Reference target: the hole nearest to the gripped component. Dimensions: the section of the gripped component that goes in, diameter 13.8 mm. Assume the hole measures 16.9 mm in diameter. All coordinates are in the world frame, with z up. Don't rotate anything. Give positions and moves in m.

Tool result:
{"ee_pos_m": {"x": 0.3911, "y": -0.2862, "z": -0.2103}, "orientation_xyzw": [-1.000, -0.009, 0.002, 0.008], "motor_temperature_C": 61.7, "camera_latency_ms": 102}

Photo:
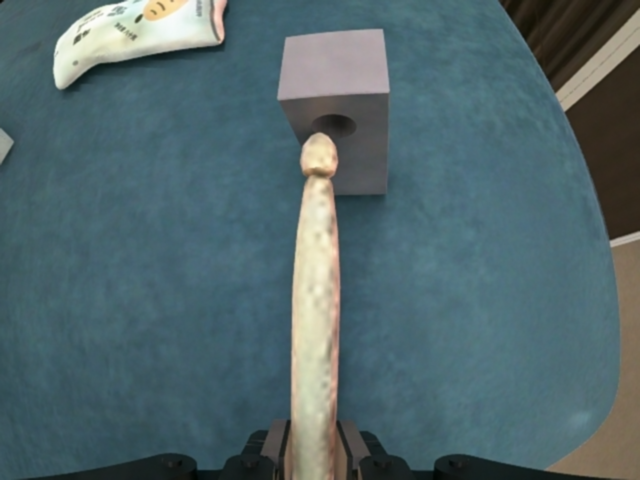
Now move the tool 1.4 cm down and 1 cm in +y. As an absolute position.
{"x": 0.3911, "y": -0.2762, "z": -0.2243}
